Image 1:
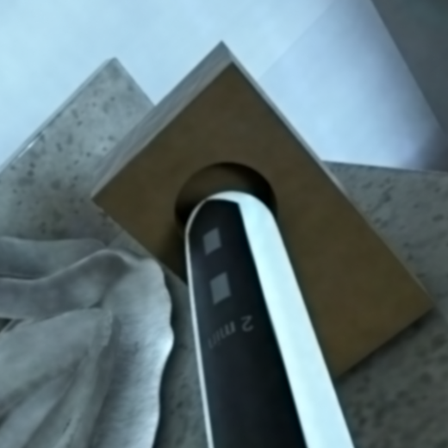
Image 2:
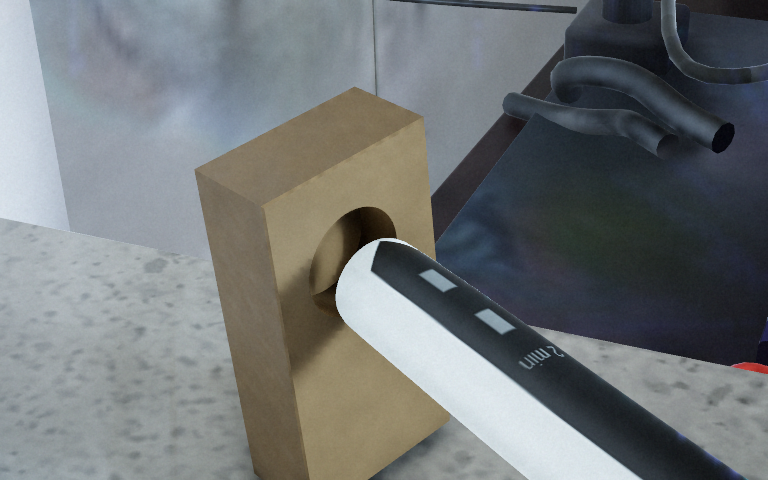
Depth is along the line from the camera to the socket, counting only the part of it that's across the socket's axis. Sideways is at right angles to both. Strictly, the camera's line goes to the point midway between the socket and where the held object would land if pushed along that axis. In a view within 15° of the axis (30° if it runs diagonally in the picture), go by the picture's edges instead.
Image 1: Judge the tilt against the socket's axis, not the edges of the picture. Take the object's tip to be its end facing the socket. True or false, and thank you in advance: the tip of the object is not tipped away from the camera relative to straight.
True

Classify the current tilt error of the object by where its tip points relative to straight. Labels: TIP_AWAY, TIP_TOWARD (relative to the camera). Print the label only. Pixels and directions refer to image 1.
TIP_TOWARD

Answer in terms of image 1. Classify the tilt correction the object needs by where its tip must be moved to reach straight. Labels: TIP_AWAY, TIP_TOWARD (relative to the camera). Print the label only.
TIP_AWAY

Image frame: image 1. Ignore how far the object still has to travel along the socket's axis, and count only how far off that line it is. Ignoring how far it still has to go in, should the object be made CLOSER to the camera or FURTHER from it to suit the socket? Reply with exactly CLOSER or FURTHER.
CLOSER

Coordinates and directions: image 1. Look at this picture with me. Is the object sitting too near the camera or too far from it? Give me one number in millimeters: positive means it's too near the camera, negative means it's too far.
-1.6 mm
